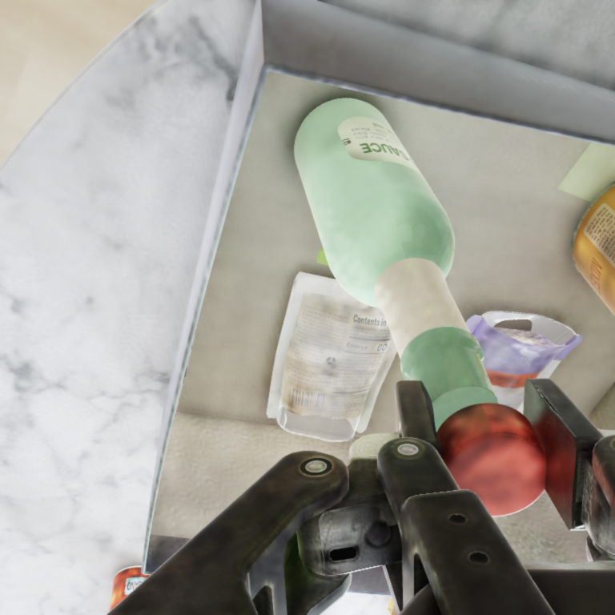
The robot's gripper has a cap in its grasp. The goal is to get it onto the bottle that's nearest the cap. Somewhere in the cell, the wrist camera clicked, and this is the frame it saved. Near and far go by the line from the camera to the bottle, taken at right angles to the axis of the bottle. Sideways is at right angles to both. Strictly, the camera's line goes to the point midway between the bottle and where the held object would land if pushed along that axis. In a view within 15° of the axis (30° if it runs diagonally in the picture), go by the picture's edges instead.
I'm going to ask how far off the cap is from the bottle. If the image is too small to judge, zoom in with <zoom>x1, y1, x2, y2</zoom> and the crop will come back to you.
<zoom>400, 350, 570, 520</zoom>
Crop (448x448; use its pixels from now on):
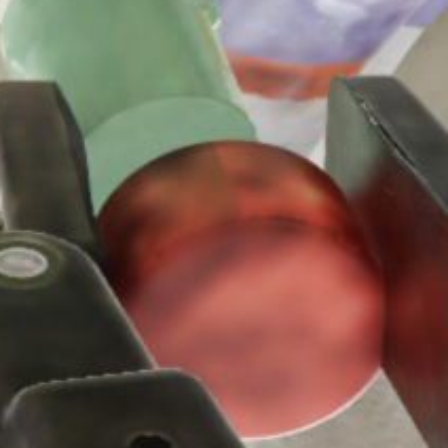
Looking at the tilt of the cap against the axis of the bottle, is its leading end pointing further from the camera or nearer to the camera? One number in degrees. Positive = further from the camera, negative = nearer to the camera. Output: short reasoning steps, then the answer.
If it were straight, the cap would be seen about 54° from end-on
It's seen about 37° from end-on
Its tail end leans 54 - 37 = 17° nearer to the camera, so its leading end points further from the camera
So: 17
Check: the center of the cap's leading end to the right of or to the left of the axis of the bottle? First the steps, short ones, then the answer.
Leading end at x=220, y=250, bottle at x=162, y=166
Gap along the axis ≈ 12.1 mm
Pushed straight on, it lands at x=184, y=159
Its miss has a component of 22.7 px to the right
Scale that way ≈ 9.69 px/mm
Offset = 22.7 / 9.69 = 2.3 mm
So: Right
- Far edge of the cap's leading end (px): x=259, y=350
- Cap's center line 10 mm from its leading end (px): x=245, y=313
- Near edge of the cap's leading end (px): x=179, y=144
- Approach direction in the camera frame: [-0.09, -0.61, 0.79]
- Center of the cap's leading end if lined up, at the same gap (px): x=197, y=257
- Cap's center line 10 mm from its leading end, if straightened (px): x=254, y=333
